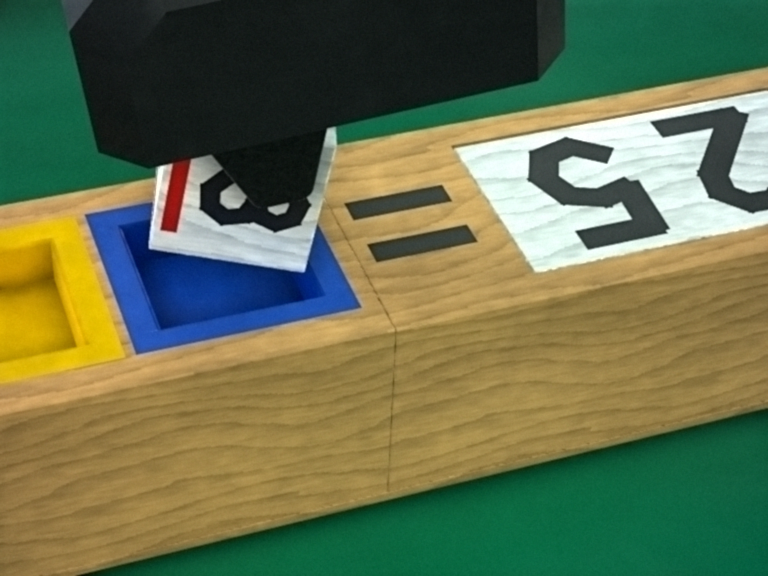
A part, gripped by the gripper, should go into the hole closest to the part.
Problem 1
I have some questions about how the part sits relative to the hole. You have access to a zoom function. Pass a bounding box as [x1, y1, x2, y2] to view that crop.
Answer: [50, 140, 380, 470]
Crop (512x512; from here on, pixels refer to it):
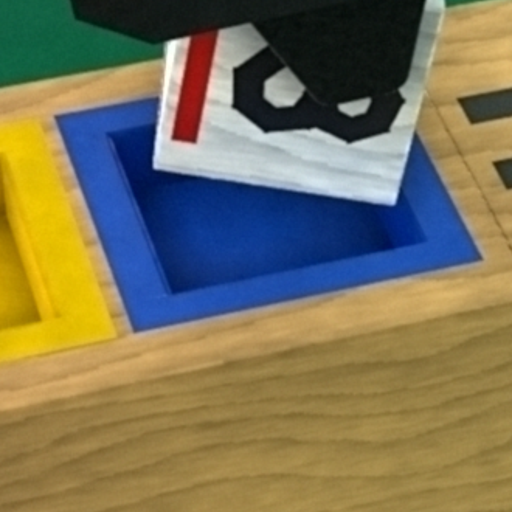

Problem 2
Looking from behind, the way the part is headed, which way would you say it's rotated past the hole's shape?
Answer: Clockwise.

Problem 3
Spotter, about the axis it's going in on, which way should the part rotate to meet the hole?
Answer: Counterclockwise

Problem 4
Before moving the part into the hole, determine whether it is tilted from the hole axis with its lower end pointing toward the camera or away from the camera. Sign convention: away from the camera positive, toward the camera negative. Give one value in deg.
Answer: -1

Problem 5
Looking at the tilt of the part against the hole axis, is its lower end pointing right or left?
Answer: left

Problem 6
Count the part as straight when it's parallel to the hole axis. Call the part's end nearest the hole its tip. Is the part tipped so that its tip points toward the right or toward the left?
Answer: Its tip points toward the left.

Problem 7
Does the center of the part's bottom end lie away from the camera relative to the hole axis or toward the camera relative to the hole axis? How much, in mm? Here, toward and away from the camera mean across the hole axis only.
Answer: away, 6.8 mm

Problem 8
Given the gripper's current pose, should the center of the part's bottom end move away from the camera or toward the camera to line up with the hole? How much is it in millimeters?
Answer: toward, 6.8 mm

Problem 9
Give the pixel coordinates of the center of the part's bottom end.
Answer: (277, 116)

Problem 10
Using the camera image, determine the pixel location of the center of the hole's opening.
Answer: (262, 186)

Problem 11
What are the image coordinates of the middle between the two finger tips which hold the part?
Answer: (318, 12)

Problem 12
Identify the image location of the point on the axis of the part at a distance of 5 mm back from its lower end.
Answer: (284, 85)

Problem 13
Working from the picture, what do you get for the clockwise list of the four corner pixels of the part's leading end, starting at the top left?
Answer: (166, 30), (392, 66), (394, 207), (152, 170)

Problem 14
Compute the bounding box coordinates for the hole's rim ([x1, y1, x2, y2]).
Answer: [107, 88, 424, 292]

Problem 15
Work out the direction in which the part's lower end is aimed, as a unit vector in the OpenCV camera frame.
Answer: [-0.23, 0.76, 0.60]

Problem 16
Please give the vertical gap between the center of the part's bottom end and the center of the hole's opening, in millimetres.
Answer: 5.7 mm

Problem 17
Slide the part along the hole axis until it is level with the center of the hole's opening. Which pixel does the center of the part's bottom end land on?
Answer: (278, 151)
